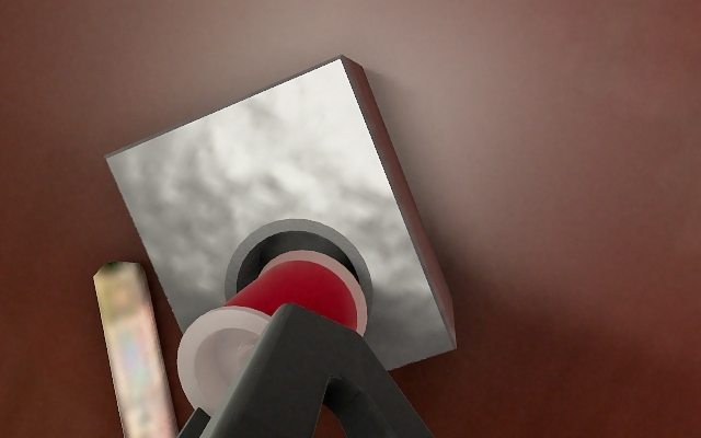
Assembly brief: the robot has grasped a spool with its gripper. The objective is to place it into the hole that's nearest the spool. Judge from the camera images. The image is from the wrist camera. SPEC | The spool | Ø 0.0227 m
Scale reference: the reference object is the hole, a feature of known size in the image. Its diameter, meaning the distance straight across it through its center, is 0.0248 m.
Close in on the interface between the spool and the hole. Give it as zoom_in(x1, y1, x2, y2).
zoom_in(180, 138, 480, 438)
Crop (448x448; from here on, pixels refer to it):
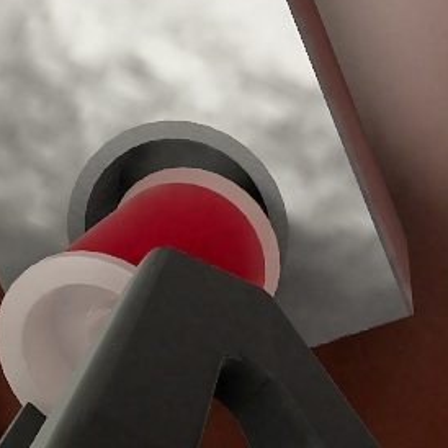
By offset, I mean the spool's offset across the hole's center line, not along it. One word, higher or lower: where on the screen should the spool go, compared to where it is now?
higher
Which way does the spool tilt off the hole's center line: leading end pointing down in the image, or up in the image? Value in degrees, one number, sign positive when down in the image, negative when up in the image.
-7
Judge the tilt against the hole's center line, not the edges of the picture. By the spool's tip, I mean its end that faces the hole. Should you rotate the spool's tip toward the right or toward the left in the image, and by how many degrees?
Toward the left, 11°
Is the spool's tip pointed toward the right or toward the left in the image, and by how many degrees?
Toward the right, 11°
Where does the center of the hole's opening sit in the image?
(176, 231)
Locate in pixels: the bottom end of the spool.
(195, 251)
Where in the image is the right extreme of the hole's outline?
(270, 234)
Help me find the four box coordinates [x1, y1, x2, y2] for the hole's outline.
[84, 138, 270, 321]
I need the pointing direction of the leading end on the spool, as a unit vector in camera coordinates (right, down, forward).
[0.32, -0.28, 0.91]
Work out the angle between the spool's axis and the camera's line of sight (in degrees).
33
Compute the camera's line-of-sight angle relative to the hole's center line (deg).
20
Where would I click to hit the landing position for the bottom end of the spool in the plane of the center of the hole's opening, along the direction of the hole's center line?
(202, 239)
